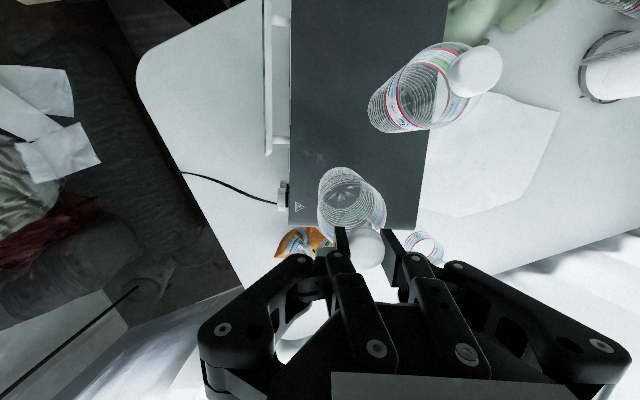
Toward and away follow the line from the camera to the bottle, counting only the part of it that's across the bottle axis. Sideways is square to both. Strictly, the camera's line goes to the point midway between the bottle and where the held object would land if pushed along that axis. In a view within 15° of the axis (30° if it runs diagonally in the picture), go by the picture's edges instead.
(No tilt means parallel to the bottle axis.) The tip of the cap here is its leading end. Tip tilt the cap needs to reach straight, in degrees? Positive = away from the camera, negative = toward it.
+9°
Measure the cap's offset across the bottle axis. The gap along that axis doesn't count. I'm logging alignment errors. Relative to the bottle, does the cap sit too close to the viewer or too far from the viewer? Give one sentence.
It sits too far from the viewer.
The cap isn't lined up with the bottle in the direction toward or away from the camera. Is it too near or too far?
Too far
